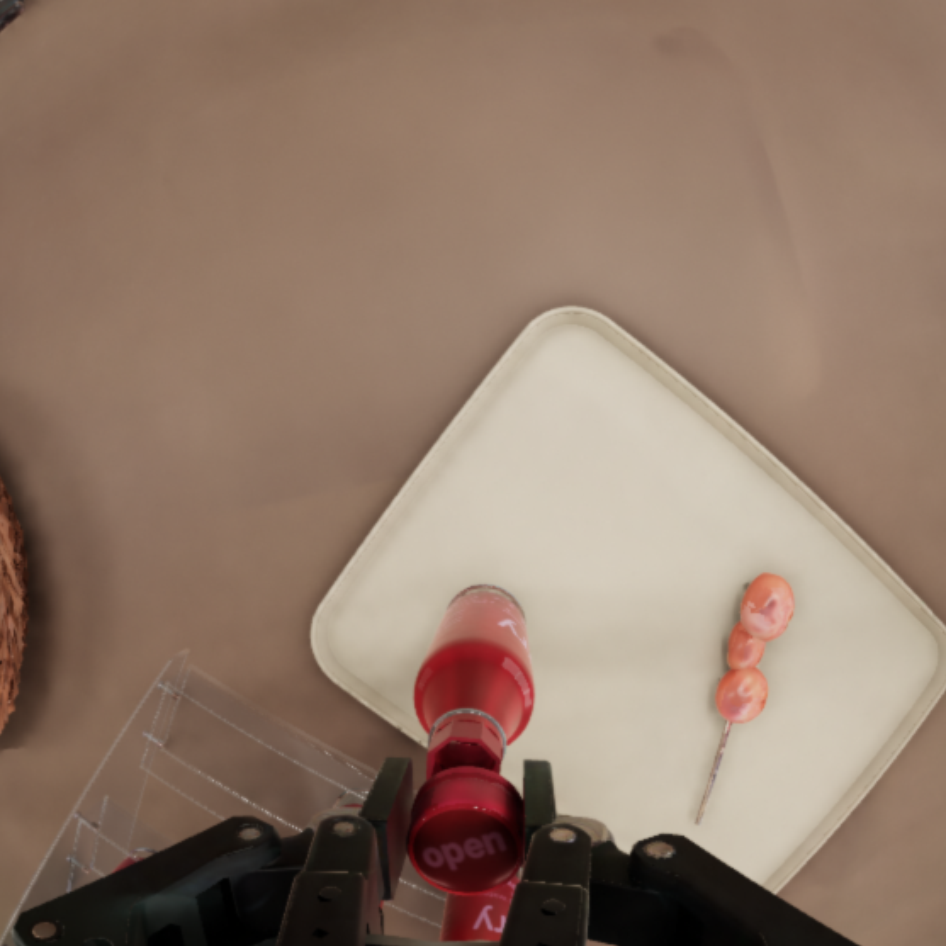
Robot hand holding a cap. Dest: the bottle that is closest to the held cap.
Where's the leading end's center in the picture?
(469, 815)
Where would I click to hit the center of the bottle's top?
(463, 770)
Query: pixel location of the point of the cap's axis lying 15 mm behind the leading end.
(465, 847)
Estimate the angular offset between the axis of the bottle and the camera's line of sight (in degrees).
28 degrees
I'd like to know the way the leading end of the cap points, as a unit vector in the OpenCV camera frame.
[-0.04, -0.09, 1.00]
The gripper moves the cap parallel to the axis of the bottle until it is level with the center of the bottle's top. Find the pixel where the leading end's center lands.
(474, 763)
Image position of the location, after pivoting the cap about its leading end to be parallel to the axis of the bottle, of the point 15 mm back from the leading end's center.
(465, 848)
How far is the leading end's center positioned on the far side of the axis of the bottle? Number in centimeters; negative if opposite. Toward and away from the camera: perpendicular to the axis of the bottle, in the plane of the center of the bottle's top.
-0.30
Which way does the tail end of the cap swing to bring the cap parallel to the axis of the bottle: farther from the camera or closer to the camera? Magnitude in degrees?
Farther, 1 degree
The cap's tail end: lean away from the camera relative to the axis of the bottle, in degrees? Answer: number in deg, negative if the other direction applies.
-1
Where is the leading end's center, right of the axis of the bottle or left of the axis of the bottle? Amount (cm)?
Right, 0.32 cm
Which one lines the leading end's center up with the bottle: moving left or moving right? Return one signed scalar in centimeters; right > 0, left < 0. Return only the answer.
-0.32
